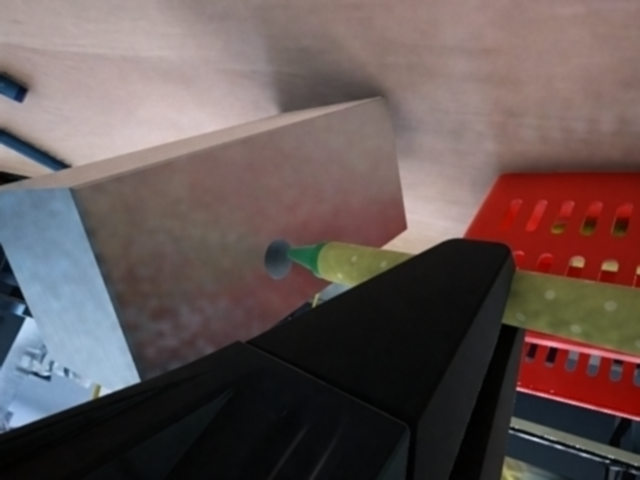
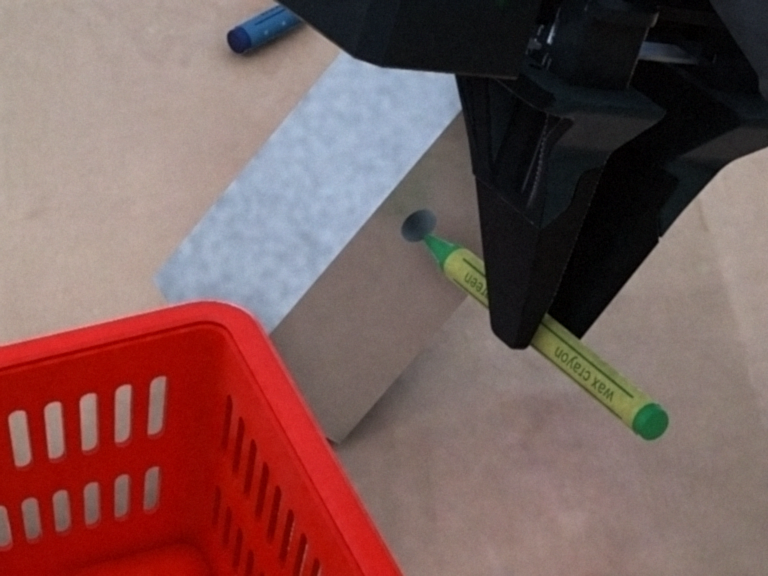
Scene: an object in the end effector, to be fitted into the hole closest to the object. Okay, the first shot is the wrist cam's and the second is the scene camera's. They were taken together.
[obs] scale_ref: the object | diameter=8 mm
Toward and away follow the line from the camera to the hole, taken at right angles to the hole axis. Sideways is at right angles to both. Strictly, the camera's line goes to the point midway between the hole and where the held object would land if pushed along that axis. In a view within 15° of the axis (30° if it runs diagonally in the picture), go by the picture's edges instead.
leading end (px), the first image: (289, 252)
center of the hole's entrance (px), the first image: (279, 258)
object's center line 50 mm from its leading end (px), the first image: (499, 294)
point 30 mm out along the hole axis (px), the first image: (392, 271)
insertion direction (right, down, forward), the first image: [-0.77, -0.05, 0.64]
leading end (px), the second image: (426, 237)
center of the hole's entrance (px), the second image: (418, 225)
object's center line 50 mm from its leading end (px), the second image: (545, 335)
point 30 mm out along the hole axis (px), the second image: (476, 298)
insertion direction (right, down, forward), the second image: [-0.43, -0.57, 0.71]
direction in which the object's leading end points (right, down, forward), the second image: [-0.52, -0.45, 0.73]
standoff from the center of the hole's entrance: 3.0 mm
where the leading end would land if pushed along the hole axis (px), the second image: (420, 230)
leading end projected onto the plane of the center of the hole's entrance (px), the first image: (279, 251)
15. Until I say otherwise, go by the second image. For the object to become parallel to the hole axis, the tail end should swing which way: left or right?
left
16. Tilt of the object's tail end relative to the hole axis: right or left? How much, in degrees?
right, 8 degrees
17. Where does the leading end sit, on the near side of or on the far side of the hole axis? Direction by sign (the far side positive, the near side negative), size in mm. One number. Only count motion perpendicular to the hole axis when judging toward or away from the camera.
1.6
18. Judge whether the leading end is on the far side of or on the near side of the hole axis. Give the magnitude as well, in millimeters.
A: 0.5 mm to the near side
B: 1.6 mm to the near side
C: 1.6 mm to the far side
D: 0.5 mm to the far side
C
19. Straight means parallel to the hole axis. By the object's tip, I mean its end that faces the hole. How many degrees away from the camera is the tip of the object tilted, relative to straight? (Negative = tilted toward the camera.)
2°
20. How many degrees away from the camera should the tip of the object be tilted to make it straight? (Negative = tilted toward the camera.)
-2°
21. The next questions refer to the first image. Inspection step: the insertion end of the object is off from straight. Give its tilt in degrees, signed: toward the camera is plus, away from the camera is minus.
-8°
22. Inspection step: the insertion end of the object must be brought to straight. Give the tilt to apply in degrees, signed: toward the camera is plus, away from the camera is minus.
8°
